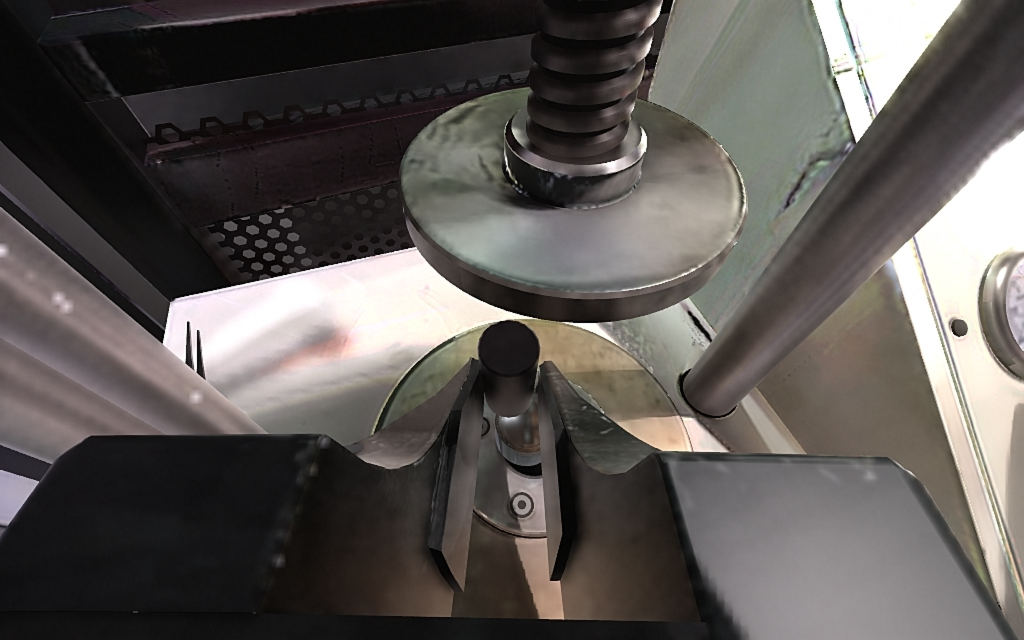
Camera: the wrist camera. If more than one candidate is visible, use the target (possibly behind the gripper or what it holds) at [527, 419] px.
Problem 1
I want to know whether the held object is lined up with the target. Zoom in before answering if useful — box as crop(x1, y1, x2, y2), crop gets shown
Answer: crop(380, 260, 600, 480)
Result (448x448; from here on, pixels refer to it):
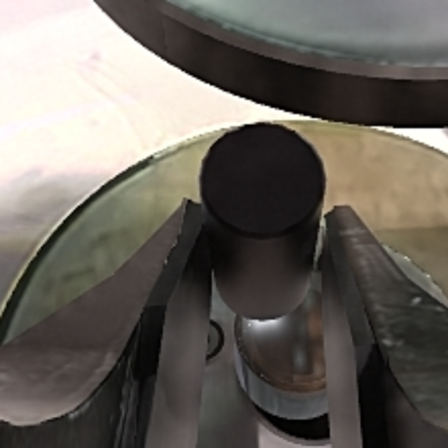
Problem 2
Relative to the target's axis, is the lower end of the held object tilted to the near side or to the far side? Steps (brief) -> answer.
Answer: If it were straight, the held object would be seen about 26° from end-on
It's seen about 17° from end-on
Its upper end leans 26 - 17 = 9° to the near side, so its lower end points to the far side
Final answer: far side
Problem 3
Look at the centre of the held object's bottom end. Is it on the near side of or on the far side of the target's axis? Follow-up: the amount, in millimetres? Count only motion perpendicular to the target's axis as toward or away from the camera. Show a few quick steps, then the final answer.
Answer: Lower end at (262, 274), target at (300, 324)
Gap along the axis ≈ 4.3 mm
Pushed straight on, it lands at (262, 284)
Its miss has a component of 37.0 px to the far side
Scale that way ≈ 4.99 px/mm
Offset = 37.0 / 4.99 = 7.4 mm
Final answer: far side, 7.4 mm
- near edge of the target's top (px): (297, 389)
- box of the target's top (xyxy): [235, 265, 365, 388]
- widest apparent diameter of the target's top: 132 px
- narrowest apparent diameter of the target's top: 123 px
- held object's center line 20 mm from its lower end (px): (262, 237)
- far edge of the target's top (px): (303, 264)
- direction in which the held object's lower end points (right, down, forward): [0.00, 0.46, 0.89]
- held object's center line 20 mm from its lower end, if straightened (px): (263, 219)
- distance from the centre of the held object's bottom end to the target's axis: 10.5 mm
